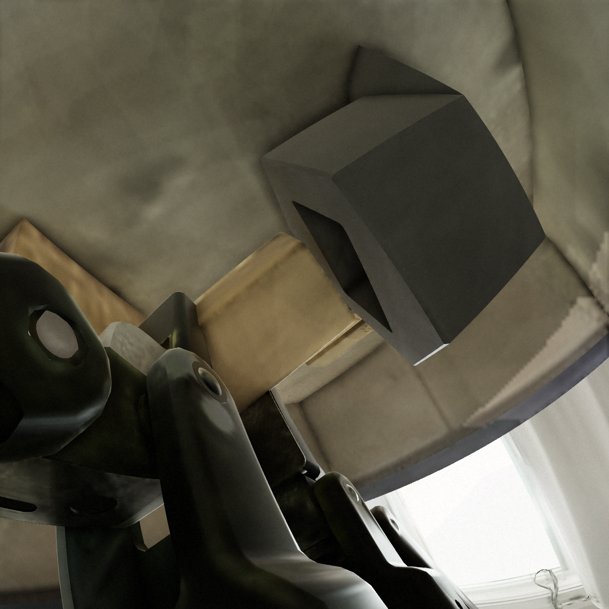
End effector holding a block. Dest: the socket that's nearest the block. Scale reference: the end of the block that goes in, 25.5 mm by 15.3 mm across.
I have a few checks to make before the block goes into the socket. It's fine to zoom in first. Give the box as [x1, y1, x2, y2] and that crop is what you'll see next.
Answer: [120, 150, 450, 480]
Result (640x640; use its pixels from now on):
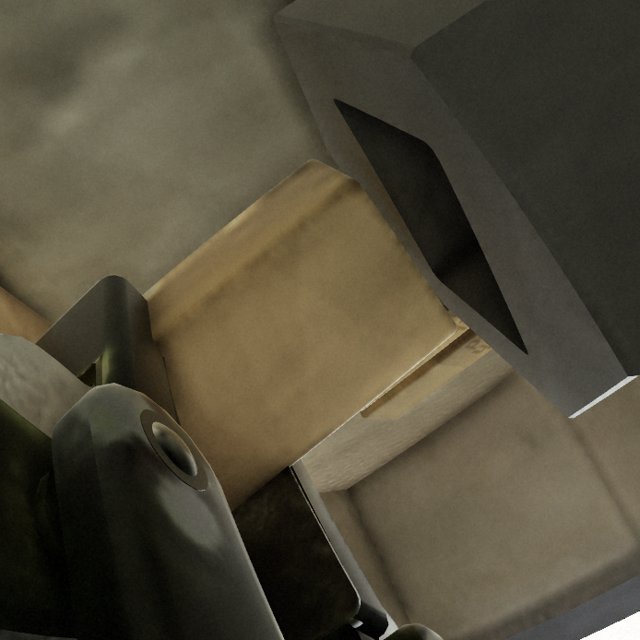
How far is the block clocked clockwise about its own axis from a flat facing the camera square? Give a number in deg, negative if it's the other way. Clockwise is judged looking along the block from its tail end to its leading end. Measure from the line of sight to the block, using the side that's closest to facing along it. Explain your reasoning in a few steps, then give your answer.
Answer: Across its leading end, its midline runs from [331, 163] to [433, 308]
Square to the camera, that would run from [321, 165] to [451, 318]
So it's rolled about 30° clockwise
Answer: 30
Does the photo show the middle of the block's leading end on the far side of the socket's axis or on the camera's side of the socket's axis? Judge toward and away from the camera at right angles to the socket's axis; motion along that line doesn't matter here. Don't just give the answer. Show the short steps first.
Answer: Leading end at [387, 241], socket at [434, 228]
Gap along the axis ≈ 3.4 mm
Pushed straight in, it lands at [408, 224]
Its miss has a component of 18.3 px away from the camera
Scale that way ≈ 1.81 px/mm
Offset = 18.3 / 1.81 = 10.1 mm
Answer: Far side
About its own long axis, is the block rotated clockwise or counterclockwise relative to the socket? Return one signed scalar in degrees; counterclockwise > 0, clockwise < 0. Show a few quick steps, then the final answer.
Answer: Across its leading end, its midline runs from [331, 163] to [433, 308]
Matched to the socket, that would run from [337, 167] to [426, 302]
So it's rolled about 8° counterclockwise
Answer: 8
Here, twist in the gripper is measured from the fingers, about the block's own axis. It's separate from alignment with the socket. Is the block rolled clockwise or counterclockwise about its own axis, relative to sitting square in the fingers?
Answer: Counterclockwise
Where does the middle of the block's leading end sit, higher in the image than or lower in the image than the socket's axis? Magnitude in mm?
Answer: 2.2 mm higher
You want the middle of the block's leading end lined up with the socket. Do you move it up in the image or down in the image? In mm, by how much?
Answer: 2.2 mm down
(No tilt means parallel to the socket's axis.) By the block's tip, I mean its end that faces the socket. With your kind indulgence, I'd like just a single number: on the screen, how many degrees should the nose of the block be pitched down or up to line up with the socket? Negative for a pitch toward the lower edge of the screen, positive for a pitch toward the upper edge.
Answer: -2°
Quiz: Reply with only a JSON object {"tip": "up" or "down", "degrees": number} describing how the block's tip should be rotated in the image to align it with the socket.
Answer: {"tip": "down", "degrees": 2}
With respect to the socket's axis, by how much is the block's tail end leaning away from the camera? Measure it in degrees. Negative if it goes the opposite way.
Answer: 0
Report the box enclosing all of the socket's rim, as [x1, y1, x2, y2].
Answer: [328, 94, 530, 359]
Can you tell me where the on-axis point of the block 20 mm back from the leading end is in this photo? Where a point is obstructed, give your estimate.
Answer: [263, 346]
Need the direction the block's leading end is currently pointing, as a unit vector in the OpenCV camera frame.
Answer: [0.76, -0.65, 0.06]
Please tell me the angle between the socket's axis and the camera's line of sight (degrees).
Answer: 77
